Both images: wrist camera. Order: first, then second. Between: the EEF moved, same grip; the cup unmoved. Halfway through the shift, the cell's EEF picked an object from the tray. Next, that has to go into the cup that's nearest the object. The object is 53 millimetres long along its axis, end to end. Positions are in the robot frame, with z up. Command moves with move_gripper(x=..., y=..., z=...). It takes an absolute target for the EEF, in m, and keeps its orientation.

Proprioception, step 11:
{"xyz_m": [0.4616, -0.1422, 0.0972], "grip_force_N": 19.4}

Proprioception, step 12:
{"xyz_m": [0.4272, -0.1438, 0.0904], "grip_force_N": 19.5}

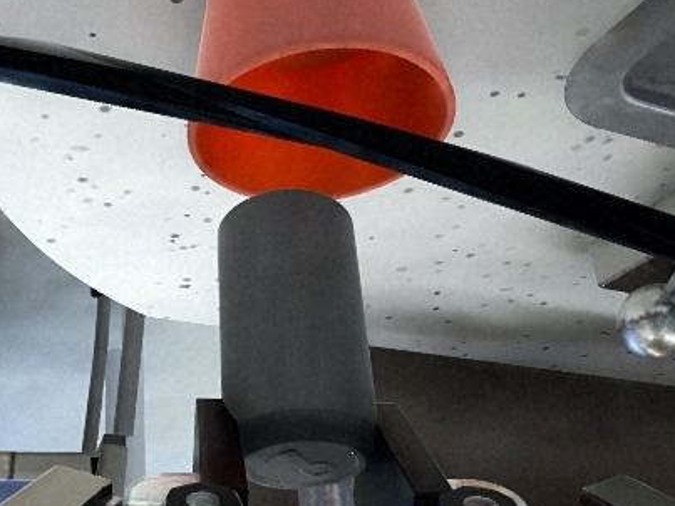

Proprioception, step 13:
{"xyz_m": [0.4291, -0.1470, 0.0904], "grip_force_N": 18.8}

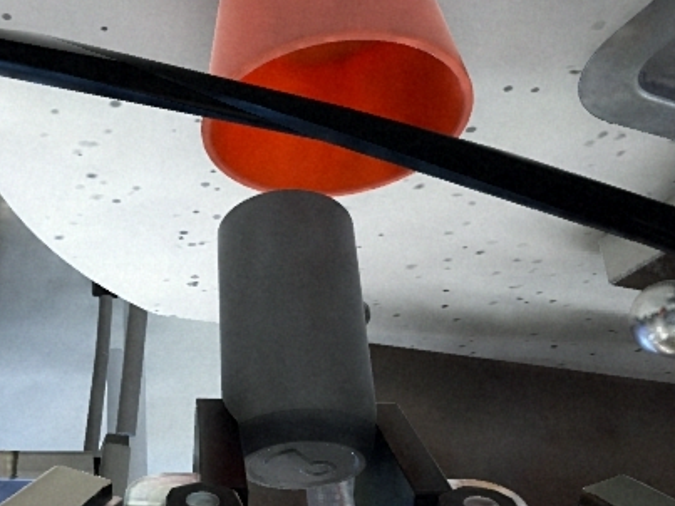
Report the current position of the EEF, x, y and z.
[0.4291, -0.1470, 0.0904]
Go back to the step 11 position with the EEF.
move_gripper(x=0.4616, y=-0.1422, z=0.0972)
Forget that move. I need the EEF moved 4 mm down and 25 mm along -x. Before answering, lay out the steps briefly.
Now at [0.4291, -0.1470, 0.0904]
Move by [-0.0250, 0.0000, -0.0040]
x: 0.4291 - 0.0250 = 0.4041
y: -0.1470 + 0.0000 = -0.1470
z: 0.0904 - 0.0040 = 0.0864
=> move_gripper(x=0.4041, y=-0.1470, z=0.0864)
